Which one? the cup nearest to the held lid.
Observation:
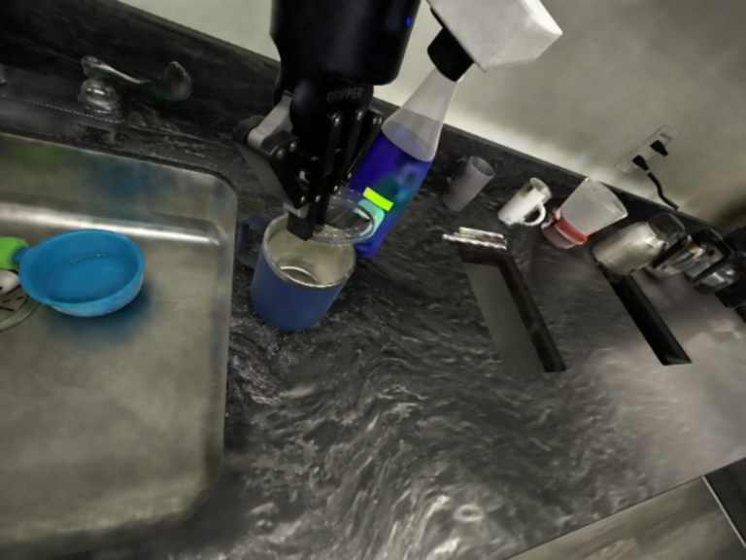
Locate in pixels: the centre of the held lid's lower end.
(331, 222)
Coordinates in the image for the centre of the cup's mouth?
(312, 246)
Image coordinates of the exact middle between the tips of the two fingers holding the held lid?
(305, 230)
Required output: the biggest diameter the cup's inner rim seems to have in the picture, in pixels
90
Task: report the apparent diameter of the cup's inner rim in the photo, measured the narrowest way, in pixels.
65
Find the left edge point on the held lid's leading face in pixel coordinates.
(290, 214)
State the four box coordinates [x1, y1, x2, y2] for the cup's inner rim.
[267, 213, 353, 283]
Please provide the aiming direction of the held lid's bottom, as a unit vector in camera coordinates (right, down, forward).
[-0.16, 0.76, 0.64]
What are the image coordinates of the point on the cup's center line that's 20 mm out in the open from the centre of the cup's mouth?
(319, 233)
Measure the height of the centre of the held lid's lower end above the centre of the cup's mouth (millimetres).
18.0
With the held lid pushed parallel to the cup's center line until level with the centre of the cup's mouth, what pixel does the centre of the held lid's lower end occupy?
(326, 234)
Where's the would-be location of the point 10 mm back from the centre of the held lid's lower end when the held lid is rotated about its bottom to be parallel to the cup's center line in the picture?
(335, 215)
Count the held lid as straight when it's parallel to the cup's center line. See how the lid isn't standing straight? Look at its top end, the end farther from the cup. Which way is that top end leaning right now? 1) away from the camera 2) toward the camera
1
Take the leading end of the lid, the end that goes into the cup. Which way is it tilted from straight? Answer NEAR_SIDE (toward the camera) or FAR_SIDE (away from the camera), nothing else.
NEAR_SIDE
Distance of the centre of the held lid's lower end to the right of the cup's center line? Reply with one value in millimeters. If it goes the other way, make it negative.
6.7
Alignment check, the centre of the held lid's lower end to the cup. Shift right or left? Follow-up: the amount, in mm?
6.7 mm left
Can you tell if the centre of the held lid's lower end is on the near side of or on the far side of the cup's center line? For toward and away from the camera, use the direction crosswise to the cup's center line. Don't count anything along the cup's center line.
Far side
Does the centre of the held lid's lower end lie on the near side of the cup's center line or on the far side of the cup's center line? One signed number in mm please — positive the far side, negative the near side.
22.1
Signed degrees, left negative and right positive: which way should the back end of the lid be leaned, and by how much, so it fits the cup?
+17.4°
